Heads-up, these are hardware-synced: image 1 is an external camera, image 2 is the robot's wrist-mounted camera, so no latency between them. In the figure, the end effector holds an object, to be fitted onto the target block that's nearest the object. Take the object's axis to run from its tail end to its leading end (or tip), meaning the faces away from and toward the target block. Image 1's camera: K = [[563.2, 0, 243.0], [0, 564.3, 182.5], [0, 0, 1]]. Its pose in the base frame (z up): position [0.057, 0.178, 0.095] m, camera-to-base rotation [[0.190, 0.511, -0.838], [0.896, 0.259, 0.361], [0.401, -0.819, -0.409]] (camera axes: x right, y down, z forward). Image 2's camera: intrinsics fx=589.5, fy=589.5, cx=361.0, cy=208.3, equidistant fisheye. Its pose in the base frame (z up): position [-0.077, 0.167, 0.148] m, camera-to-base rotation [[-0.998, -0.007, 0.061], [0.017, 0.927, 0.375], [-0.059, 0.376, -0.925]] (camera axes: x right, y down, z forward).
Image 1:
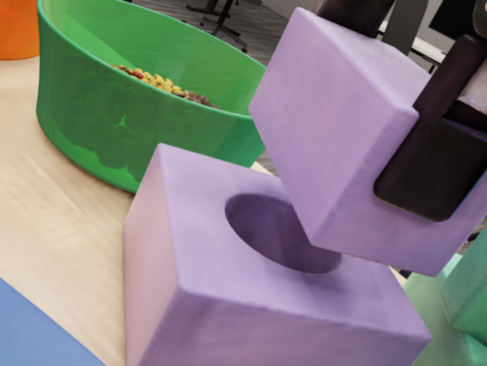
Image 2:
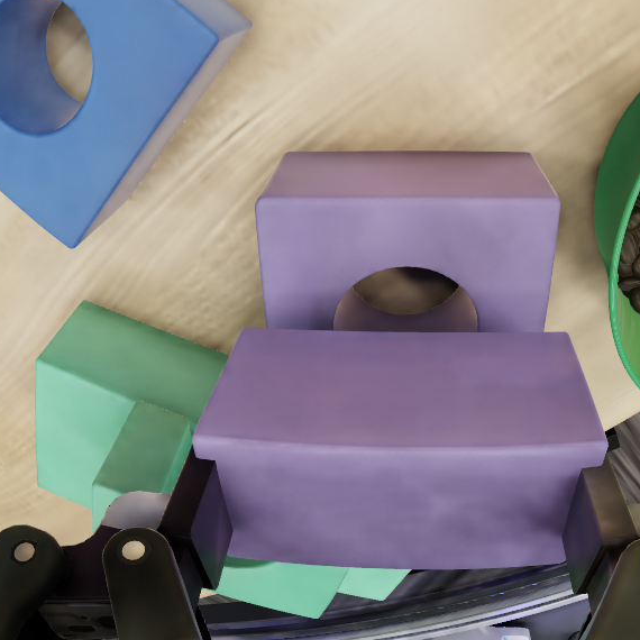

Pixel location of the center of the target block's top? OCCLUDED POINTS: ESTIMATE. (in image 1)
(283, 229)

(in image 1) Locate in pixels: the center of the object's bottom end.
(328, 182)

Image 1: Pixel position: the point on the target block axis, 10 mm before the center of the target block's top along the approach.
(297, 203)

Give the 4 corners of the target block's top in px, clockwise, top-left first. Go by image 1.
(157, 138), (344, 195), (438, 341), (178, 288)

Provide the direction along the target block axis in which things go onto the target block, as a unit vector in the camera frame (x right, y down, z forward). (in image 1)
[-0.40, 0.82, 0.41]

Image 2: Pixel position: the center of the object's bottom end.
(403, 395)

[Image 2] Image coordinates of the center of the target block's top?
(405, 331)

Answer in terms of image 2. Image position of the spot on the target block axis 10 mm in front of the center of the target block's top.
(406, 353)

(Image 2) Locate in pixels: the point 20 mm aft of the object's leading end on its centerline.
(401, 453)

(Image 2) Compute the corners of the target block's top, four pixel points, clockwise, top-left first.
(250, 196), (564, 198), (527, 432), (277, 430)

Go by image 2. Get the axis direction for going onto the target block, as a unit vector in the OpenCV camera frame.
[0.06, -0.38, 0.92]

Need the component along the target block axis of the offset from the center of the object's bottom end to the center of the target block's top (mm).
20.0

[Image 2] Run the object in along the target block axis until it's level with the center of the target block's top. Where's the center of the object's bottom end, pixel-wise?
(403, 347)

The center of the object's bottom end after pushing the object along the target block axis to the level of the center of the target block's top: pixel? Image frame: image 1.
(298, 234)

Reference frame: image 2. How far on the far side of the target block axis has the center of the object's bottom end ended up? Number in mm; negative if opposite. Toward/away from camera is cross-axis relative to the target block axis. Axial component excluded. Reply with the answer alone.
+5.4

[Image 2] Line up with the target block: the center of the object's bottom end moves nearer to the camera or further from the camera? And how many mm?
5.4 mm nearer

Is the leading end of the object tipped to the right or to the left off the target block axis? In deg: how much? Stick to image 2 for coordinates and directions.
1° right

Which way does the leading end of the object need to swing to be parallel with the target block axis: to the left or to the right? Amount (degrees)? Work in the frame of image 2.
1° left

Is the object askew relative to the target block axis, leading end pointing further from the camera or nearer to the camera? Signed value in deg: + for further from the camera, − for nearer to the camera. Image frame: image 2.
0

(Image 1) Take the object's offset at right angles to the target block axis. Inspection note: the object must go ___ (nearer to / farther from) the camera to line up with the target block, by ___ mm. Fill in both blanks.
Nearer to, 2.2 mm

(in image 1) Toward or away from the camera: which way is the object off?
Away from the camera
